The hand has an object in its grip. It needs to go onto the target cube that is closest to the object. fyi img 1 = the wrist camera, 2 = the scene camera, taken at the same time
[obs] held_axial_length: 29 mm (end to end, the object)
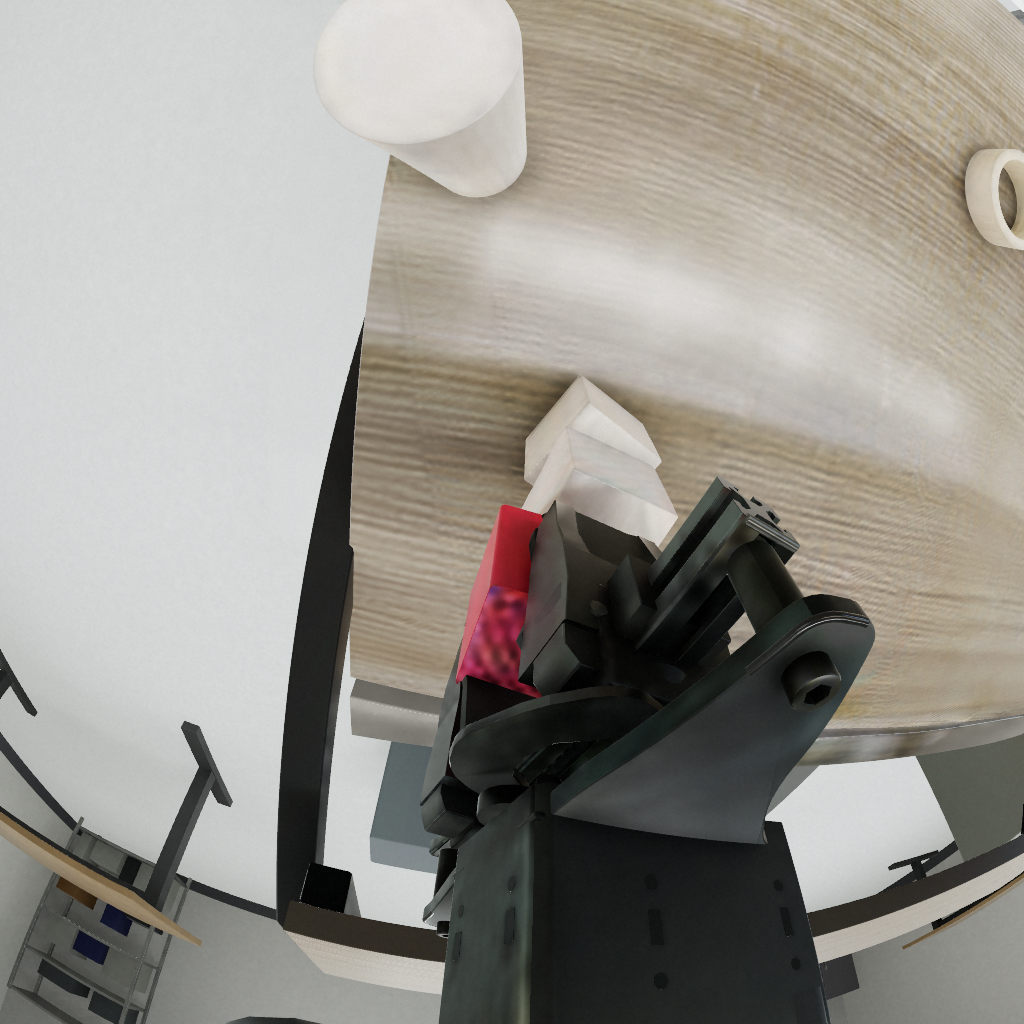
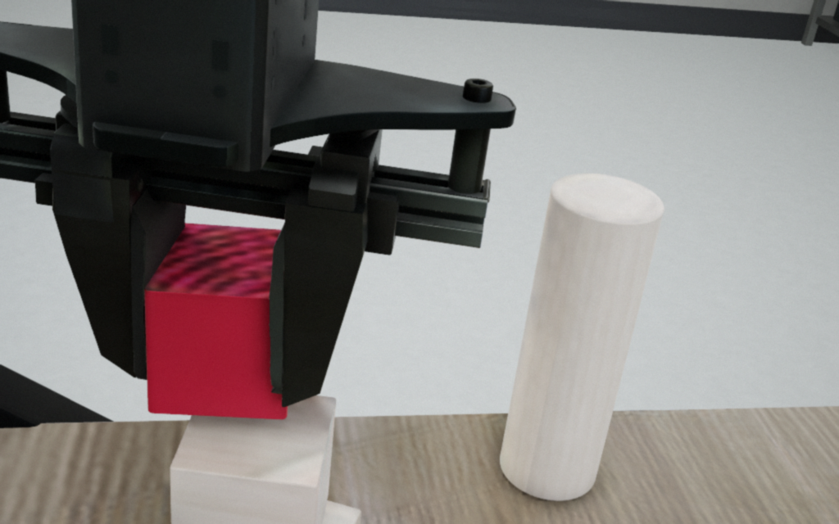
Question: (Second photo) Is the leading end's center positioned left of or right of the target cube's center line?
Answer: Left
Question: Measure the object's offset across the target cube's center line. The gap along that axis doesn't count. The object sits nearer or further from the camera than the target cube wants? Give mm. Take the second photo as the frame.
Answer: Further, 12.7 mm.
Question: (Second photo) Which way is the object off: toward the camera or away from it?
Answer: Away from the camera, 12.7 mm.
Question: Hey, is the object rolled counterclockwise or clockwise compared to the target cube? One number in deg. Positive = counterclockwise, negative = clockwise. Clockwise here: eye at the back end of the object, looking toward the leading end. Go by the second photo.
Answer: 7
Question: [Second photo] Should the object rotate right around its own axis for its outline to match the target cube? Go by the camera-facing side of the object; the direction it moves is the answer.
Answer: No
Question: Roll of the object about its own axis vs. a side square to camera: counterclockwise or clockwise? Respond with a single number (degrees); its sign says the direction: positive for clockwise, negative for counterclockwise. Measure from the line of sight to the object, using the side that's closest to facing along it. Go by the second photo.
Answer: 6
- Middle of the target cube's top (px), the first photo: (598, 543)
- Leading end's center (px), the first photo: (541, 568)
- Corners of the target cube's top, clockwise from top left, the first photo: (574, 469), (680, 517), (618, 604), (518, 567)
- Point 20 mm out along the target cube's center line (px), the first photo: (608, 595)
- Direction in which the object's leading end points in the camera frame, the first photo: [0.03, -0.50, 0.87]
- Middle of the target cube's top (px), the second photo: (258, 429)
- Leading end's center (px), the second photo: (224, 375)
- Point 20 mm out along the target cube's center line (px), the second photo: (260, 351)
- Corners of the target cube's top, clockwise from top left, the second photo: (205, 379), (337, 395), (317, 485), (168, 467)
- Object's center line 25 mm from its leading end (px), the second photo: (226, 277)
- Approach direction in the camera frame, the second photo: [-0.11, 0.87, 0.49]
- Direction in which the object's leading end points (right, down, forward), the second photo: [-0.11, 0.87, 0.49]
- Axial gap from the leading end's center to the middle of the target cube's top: 4.7 mm
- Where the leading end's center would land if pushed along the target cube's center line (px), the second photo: (224, 392)
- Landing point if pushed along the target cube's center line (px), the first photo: (541, 557)
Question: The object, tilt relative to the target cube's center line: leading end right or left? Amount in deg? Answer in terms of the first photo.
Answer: 0°
